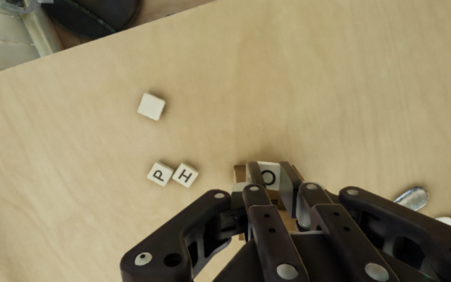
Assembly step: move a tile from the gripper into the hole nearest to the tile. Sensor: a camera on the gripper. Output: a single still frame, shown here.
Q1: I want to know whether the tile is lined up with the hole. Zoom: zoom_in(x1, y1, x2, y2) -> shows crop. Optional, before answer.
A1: zoom_in(230, 140, 330, 240)
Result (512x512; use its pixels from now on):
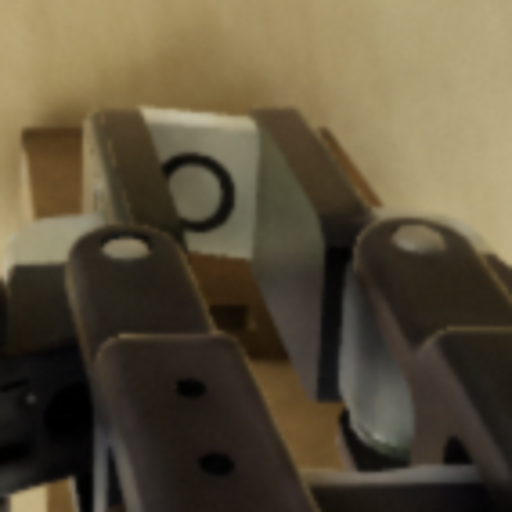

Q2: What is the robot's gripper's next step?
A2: Roll the tile 17.3° counterclockwise, as seen from its tail end. Move the tile 1 mm left and 5 mm toward the camera. Then push it straight in.

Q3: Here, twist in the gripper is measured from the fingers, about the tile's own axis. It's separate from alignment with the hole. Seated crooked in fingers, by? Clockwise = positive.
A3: +17.5°
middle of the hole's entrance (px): (178, 317)
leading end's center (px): (192, 245)
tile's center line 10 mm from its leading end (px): (195, 178)
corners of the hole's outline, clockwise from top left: (99, 305), (248, 304), (259, 330), (104, 331)
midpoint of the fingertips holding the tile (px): (188, 174)
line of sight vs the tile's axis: 62.1°
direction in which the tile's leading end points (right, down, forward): [0.01, 0.95, 0.30]
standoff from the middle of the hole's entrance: 9 mm
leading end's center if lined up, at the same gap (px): (181, 261)
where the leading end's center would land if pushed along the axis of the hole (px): (188, 301)
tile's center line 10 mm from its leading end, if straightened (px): (196, 178)
